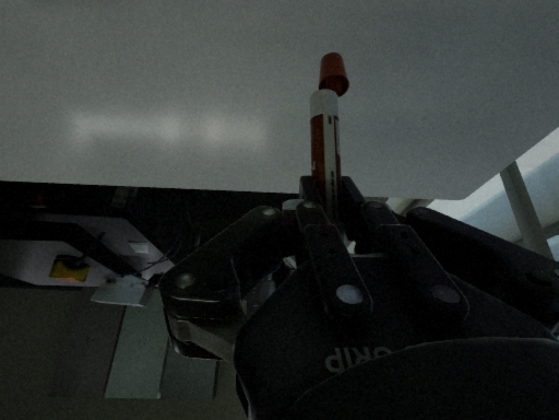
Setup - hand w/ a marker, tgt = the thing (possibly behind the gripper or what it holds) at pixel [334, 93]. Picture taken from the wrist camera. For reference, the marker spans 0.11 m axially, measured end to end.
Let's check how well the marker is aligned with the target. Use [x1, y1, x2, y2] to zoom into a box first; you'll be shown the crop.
[280, 60, 390, 170]
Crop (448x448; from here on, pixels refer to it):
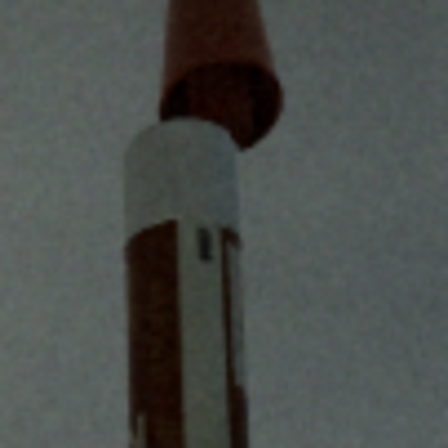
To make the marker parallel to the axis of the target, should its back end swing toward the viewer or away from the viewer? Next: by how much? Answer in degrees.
11° toward
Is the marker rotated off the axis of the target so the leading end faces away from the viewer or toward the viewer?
Toward
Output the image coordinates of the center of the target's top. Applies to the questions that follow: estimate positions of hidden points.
(222, 136)
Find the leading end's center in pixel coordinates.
(178, 154)
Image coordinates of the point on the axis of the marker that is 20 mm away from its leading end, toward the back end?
(182, 271)
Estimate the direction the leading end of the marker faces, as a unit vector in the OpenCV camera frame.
[0.01, -0.96, 0.26]
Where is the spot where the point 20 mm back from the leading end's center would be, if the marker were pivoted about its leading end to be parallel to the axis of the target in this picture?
(184, 255)
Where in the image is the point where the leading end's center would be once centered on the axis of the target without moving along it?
(223, 147)
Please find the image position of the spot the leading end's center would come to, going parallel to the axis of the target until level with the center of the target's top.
(177, 142)
